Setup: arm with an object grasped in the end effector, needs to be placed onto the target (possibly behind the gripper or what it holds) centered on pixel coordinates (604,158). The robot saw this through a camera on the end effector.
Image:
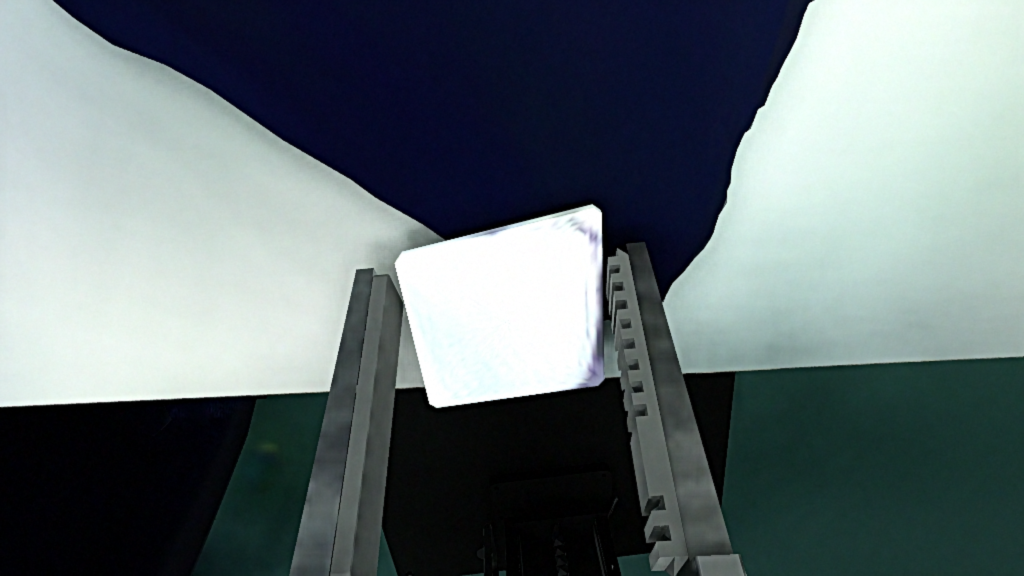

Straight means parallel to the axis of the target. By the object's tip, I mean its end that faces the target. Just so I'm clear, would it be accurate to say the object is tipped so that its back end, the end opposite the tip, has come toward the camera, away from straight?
Yes
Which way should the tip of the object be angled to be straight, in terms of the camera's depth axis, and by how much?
Toward the camera, 3°
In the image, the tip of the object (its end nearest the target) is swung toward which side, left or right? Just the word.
right
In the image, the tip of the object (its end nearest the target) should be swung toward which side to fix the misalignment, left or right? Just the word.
left
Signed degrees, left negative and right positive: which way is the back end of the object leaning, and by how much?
-3°
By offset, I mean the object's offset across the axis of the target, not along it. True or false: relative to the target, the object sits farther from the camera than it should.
True
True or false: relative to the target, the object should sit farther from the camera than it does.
False
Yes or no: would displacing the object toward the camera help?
Yes
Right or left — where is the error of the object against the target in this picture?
Left
